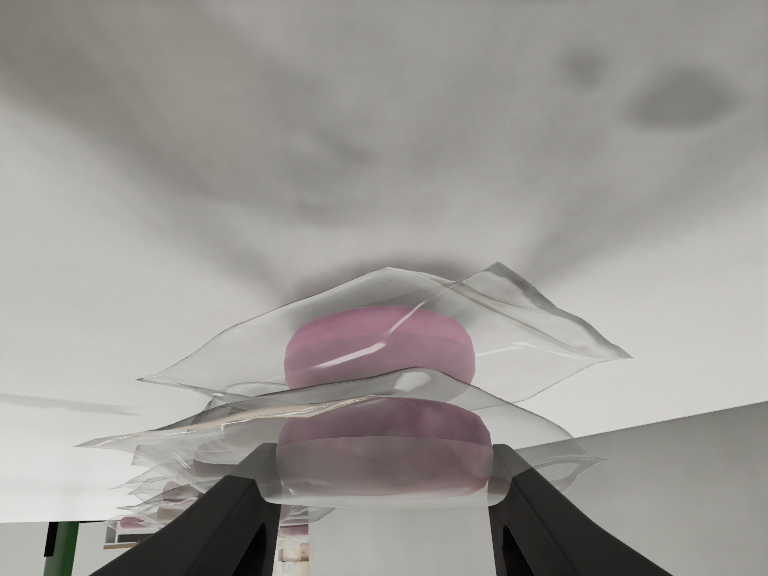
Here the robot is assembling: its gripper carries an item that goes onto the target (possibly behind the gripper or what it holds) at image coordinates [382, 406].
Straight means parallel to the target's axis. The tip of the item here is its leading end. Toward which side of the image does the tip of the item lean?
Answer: Right
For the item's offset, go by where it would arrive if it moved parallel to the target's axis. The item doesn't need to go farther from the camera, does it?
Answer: Yes, it does.
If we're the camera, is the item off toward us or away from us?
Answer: toward us
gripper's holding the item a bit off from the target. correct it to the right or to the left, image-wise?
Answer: to the left
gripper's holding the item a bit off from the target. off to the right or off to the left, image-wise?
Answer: to the right
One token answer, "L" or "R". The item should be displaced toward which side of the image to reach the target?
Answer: L
